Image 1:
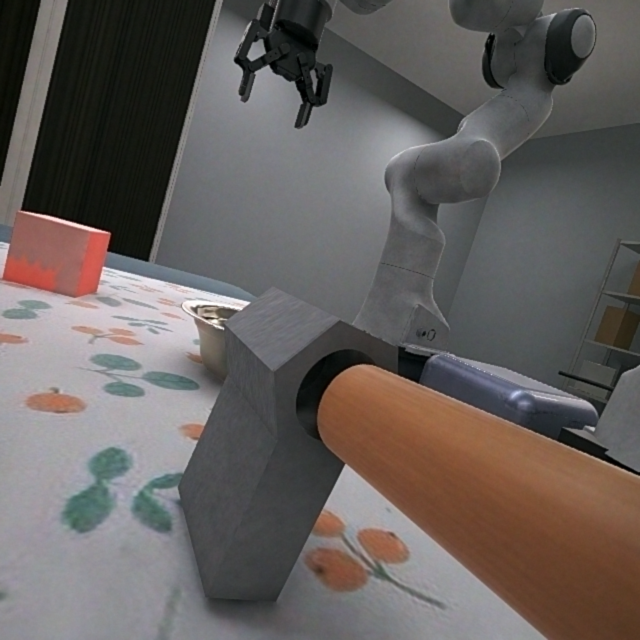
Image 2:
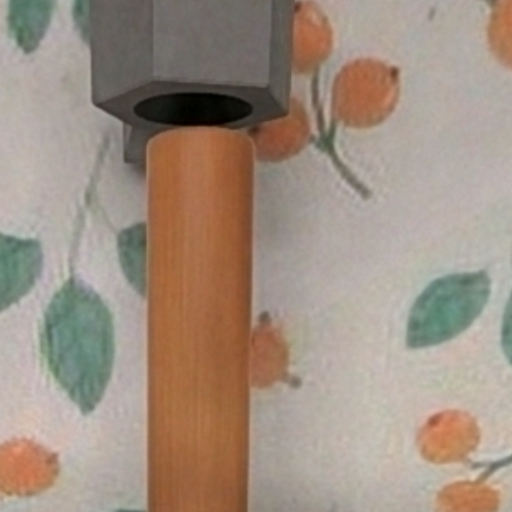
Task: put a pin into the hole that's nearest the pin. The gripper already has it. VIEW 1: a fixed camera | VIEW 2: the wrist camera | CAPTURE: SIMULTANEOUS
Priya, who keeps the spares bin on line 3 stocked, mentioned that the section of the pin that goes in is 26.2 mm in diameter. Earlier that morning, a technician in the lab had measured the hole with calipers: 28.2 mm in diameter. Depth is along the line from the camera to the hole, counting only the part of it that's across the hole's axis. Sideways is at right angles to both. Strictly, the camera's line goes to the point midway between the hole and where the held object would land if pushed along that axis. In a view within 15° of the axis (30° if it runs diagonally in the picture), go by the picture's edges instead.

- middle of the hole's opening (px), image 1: (340, 396)
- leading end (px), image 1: (356, 409)
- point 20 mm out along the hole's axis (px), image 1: (379, 427)
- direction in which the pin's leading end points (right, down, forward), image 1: [-0.46, -0.15, 0.88]
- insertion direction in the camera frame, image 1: [-0.43, -0.23, 0.87]
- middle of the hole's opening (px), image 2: (193, 111)
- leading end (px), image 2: (200, 143)
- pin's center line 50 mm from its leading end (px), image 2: (198, 358)
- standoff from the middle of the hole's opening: 6.7 mm
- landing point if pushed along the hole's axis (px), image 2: (201, 112)
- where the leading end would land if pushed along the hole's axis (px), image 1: (345, 400)
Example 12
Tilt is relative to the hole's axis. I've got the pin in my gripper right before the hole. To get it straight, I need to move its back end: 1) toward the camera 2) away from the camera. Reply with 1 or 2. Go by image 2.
2
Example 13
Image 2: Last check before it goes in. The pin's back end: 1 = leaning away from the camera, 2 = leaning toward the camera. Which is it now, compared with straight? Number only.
2
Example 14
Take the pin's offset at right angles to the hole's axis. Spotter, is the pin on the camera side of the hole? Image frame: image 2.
No
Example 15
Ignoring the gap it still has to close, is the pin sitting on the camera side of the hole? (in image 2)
No
